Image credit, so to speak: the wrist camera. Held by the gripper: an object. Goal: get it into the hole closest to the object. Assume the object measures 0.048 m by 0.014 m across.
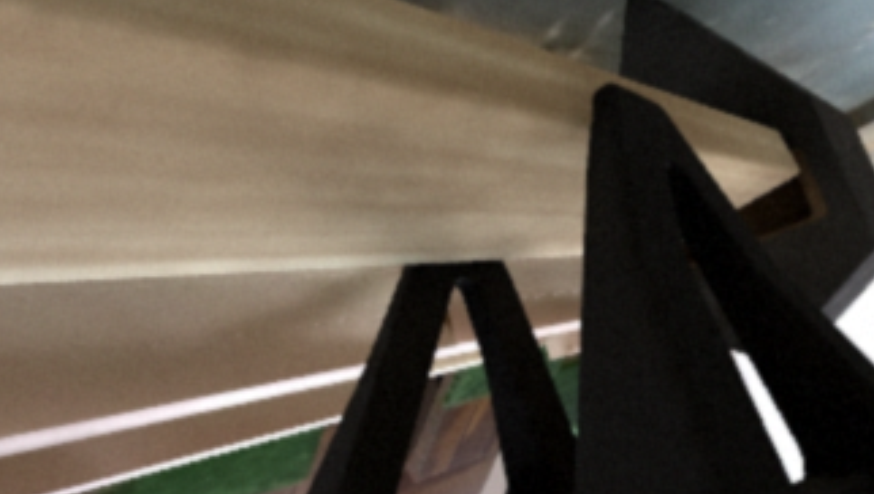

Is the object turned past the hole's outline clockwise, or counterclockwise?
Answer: counterclockwise
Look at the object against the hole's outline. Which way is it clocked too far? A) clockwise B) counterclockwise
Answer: B
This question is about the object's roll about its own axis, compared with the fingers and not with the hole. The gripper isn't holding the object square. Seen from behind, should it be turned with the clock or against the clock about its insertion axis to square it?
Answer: It should be turned with the clock.
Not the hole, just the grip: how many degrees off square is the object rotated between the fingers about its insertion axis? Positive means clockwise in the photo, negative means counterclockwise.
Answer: -6°
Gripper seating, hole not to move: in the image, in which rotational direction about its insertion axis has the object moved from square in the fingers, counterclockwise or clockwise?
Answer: Counterclockwise
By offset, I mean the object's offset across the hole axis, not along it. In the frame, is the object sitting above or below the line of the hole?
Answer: Above
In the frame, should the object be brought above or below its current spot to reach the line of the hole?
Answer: Below
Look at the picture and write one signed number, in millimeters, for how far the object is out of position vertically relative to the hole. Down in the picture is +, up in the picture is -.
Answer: -7.4 mm
